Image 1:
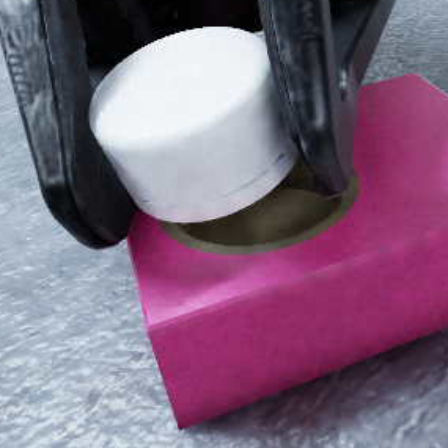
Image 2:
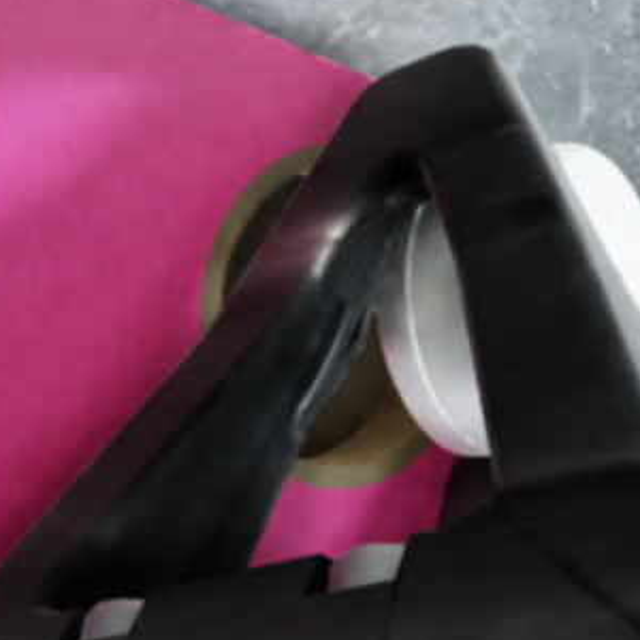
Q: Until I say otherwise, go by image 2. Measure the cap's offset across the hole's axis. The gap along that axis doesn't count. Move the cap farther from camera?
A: No
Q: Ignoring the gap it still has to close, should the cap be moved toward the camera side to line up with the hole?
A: Yes
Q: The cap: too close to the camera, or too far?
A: Too far
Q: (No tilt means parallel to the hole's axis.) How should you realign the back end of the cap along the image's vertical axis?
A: Tilt it down
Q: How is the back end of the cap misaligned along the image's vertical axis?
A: Tilted up
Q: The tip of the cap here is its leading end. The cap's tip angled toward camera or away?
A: toward
